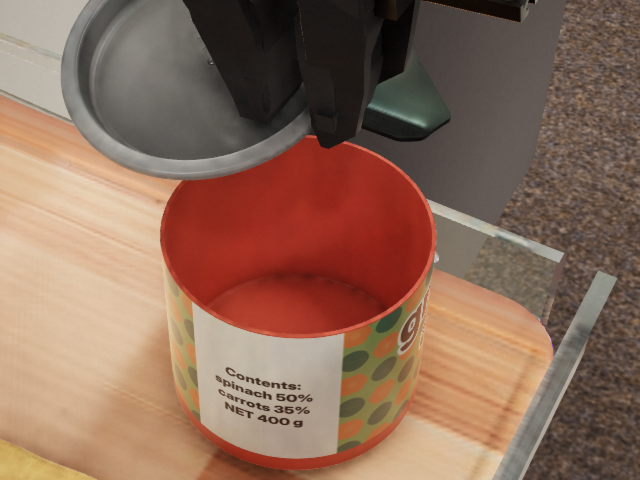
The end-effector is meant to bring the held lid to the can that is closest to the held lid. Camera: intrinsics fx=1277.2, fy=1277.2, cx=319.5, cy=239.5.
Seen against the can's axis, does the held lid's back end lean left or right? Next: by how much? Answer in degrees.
left, 11 deg
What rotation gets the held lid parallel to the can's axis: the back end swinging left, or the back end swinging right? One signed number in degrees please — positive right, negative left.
+11
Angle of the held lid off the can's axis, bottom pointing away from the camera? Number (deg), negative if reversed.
+13
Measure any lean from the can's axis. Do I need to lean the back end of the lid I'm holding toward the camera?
No.
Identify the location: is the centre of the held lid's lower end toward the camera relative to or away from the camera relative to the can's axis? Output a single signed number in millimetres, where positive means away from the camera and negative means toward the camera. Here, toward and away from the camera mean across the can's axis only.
+23.3
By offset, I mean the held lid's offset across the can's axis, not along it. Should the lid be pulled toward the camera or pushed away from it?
pulled
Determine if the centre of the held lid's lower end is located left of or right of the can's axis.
left
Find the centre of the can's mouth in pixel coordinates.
(298, 228)
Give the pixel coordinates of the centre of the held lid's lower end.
(211, 66)
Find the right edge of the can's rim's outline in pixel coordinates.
(431, 226)
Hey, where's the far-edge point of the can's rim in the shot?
(294, 136)
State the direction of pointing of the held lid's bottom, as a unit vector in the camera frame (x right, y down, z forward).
[0.15, 0.49, 0.86]
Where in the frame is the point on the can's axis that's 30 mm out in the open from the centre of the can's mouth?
(300, 132)
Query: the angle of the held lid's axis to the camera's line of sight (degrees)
39 deg
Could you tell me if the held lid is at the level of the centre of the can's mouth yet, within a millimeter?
no
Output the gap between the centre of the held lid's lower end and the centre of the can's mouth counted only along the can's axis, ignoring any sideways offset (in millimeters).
29.0 mm
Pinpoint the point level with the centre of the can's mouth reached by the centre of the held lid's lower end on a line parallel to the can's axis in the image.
(216, 159)
